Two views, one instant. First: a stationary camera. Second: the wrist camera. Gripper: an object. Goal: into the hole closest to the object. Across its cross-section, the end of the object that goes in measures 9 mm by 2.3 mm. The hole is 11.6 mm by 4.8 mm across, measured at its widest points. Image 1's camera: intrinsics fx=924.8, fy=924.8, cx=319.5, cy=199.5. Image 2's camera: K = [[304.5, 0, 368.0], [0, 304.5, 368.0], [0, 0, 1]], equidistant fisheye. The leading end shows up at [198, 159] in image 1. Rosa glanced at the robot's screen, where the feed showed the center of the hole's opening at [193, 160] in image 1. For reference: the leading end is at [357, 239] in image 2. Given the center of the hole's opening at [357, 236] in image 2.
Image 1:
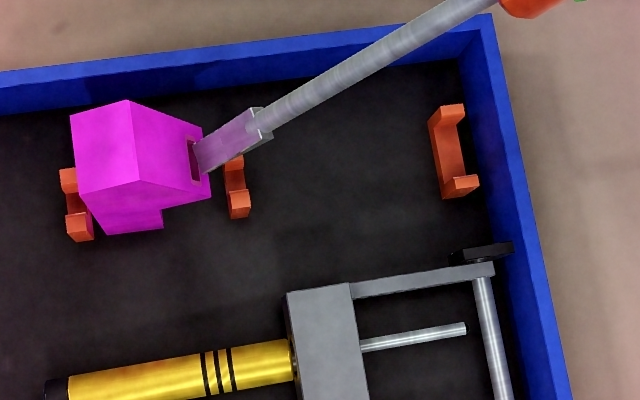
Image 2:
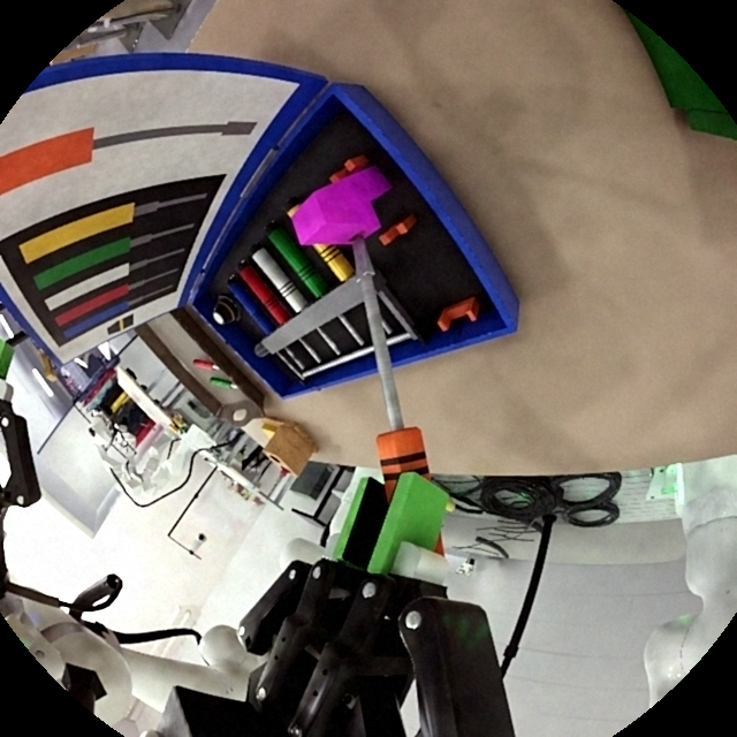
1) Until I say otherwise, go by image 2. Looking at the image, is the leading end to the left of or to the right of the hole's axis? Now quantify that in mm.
0.4 mm left
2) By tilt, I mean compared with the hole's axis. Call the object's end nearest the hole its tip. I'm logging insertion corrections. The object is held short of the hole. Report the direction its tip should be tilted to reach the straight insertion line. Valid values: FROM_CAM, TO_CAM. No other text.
TO_CAM
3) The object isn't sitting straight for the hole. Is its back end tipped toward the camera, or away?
Toward
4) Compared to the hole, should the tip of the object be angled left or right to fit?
Left.
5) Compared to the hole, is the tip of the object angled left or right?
Right.
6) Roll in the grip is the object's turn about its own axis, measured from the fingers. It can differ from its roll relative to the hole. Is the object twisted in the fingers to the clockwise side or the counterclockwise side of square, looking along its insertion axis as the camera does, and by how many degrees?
the counterclockwise side, 6.5 degrees
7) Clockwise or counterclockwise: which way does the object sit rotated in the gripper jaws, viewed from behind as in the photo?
Counterclockwise
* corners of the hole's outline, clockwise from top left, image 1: [186, 138], [194, 141], [200, 181], [192, 179]
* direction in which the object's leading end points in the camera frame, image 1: [-0.72, 0.35, 0.60]
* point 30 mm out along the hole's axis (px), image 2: [376, 286]
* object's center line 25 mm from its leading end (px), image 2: [365, 276]
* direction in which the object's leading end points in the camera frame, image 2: [-0.18, -0.94, 0.28]
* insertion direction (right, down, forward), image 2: [-0.35, -0.94, -0.05]
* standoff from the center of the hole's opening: 1.6 mm
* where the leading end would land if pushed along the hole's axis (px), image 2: [356, 236]
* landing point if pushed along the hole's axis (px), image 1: [193, 161]
